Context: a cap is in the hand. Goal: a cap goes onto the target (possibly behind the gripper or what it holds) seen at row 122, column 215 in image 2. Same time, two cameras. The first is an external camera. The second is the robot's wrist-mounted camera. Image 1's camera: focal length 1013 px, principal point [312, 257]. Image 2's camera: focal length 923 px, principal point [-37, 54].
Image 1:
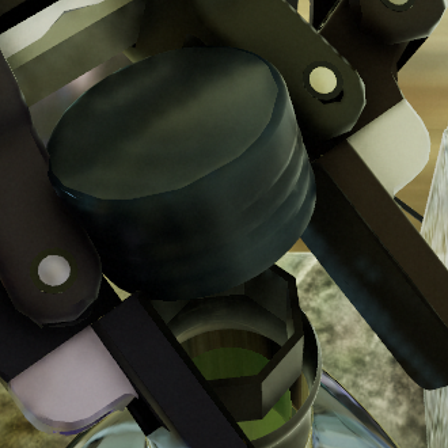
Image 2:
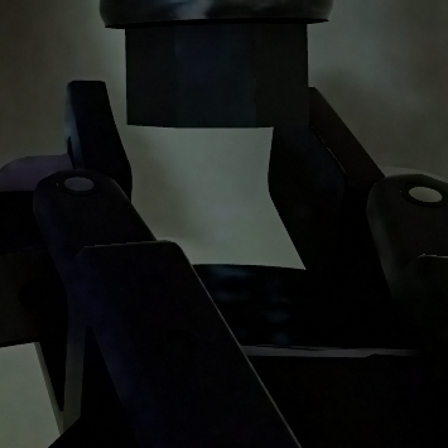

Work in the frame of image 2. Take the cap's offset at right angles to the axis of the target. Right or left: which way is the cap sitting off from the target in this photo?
right
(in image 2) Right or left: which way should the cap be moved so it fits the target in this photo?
left
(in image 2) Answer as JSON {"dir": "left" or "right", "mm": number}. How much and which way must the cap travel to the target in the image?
{"dir": "left", "mm": 1.7}
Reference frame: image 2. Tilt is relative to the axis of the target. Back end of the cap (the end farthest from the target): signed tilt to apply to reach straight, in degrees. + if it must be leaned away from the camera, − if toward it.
21°
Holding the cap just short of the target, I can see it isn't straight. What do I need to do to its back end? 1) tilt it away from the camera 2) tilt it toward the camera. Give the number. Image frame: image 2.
1
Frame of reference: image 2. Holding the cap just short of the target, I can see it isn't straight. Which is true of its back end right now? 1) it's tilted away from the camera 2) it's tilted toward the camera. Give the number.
2
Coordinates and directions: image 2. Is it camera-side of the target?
Yes.
